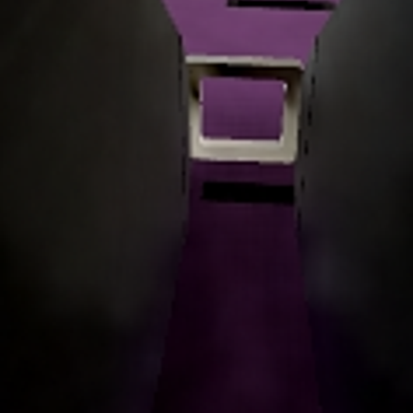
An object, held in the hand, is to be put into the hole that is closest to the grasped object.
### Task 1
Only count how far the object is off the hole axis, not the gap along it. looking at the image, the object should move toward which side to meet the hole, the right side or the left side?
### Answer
the right side
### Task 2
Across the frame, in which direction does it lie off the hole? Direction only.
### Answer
left
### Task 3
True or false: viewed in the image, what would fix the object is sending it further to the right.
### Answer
True
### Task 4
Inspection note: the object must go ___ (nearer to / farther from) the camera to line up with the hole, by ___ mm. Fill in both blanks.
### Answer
Nearer to, 2.9 mm
